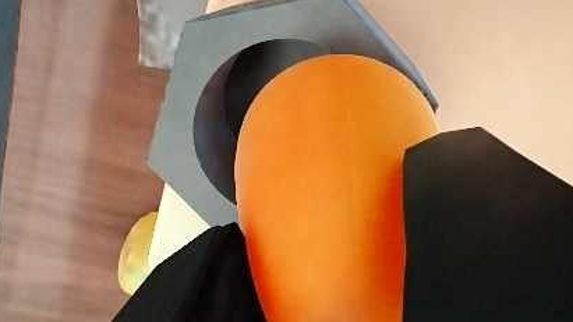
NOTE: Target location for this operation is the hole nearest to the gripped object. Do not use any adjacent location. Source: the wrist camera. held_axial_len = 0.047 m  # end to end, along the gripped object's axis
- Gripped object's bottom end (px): (341, 143)
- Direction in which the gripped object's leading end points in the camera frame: [-0.07, -0.42, 0.91]
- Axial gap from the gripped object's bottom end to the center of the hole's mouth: 5.6 mm
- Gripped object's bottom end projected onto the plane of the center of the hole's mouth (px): (341, 134)
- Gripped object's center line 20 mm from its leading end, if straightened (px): (337, 186)

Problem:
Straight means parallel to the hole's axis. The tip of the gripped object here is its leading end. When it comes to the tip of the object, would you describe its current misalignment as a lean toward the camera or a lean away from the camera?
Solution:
Toward

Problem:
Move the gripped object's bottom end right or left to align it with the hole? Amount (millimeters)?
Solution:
9.8 mm left

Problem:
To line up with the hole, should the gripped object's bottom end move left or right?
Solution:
Left

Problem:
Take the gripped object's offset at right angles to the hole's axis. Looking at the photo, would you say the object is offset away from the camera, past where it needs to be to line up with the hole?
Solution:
No

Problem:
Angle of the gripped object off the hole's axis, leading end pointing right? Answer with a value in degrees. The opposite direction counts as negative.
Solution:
-7

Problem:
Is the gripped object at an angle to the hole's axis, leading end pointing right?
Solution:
No
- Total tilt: 15°
